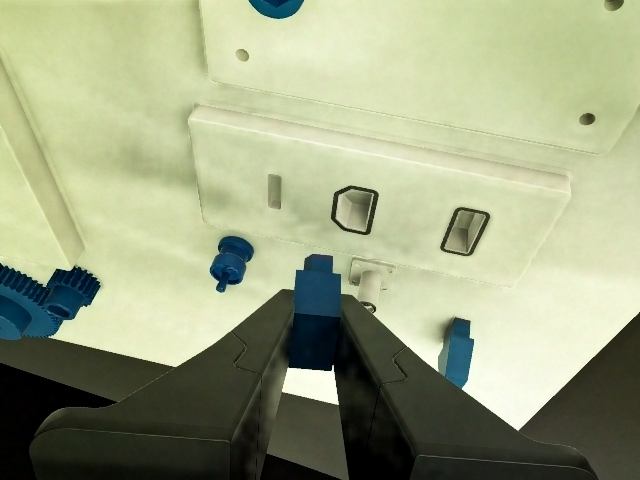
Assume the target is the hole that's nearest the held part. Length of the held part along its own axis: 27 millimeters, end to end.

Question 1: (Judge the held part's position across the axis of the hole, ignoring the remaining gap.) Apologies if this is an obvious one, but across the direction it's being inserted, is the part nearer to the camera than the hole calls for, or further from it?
nearer
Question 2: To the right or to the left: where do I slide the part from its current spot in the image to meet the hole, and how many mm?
To the right, 6.4 mm
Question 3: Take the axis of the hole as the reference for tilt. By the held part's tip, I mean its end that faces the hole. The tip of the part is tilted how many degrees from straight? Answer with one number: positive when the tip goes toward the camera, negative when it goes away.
-14.7°
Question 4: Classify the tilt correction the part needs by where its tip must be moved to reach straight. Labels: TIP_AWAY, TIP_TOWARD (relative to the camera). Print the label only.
TIP_TOWARD
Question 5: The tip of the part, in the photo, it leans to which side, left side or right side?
left
